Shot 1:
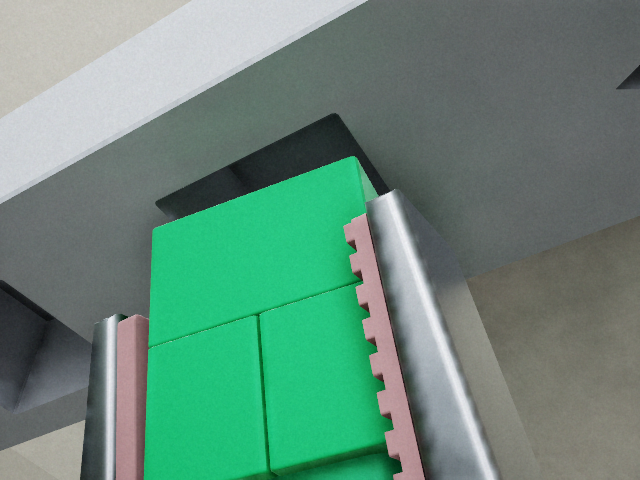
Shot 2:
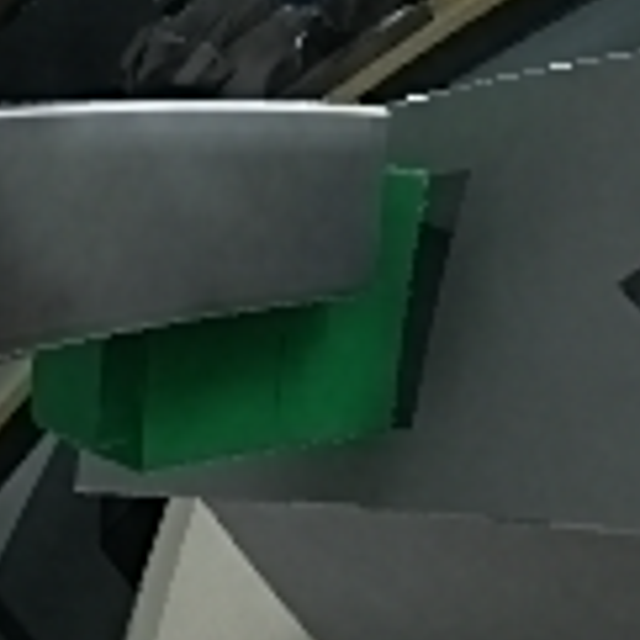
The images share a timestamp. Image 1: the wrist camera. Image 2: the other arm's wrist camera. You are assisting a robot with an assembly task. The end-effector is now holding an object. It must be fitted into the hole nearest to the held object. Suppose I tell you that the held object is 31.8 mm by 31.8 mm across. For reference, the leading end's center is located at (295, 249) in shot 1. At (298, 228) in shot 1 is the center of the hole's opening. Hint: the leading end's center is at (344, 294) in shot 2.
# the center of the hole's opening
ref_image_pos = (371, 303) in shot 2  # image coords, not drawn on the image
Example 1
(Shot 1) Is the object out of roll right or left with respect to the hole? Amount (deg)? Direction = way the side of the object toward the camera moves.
right, 7.4°
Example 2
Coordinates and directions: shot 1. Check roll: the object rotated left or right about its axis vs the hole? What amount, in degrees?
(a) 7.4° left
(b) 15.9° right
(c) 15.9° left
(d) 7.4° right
d
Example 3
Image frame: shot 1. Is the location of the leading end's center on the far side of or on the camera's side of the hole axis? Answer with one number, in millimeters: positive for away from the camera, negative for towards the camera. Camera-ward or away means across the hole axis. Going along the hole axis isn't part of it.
-0.2
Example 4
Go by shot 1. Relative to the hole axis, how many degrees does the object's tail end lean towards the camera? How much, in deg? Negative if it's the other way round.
-9.3
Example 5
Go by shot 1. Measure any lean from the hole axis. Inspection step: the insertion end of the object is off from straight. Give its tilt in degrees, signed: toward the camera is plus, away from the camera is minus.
9.3°
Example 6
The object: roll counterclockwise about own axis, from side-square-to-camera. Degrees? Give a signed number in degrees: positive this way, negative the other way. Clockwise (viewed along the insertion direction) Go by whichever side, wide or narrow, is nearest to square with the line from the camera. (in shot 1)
20.5
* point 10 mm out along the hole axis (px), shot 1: (297, 273)
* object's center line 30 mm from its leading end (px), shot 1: (316, 435)
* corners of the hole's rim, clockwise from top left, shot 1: (152, 202), (336, 111), (432, 252), (269, 315)
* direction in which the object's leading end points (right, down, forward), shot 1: [-0.11, -0.81, 0.58]
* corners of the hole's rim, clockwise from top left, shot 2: (341, 193), (471, 168), (412, 430), (290, 429)
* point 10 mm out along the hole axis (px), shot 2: (316, 289)
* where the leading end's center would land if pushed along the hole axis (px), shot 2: (371, 300)
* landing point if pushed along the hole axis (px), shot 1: (295, 227)
